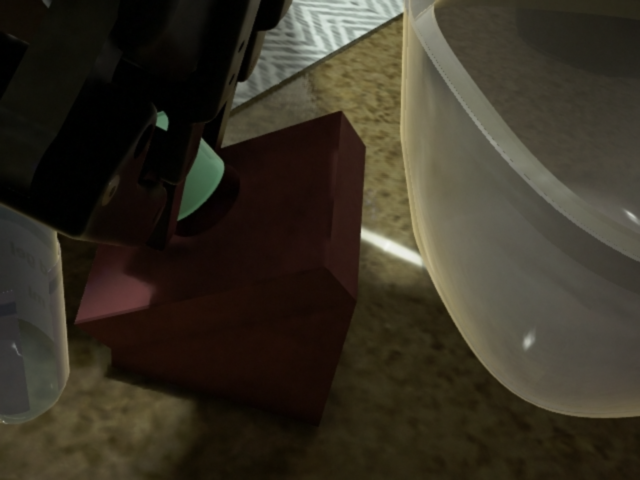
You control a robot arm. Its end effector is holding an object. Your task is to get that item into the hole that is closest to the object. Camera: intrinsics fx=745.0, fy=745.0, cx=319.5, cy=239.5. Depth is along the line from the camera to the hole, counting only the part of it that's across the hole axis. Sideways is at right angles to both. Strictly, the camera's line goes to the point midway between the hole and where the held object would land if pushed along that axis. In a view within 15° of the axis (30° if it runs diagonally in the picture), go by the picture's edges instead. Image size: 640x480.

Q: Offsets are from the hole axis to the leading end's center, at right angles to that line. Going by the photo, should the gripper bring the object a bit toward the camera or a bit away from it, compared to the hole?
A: A bit away from the camera, 3.3 mm.
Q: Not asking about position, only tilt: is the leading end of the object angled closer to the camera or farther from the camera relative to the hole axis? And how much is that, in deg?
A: closer, 13°
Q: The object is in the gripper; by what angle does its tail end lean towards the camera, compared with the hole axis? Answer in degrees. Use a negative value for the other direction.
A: -13
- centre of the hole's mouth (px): (201, 199)
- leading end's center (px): (191, 190)
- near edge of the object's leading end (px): (204, 203)
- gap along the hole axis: 7.0 mm
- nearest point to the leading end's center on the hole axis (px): (187, 185)
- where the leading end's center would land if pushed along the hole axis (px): (205, 205)
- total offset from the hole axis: 3.4 mm
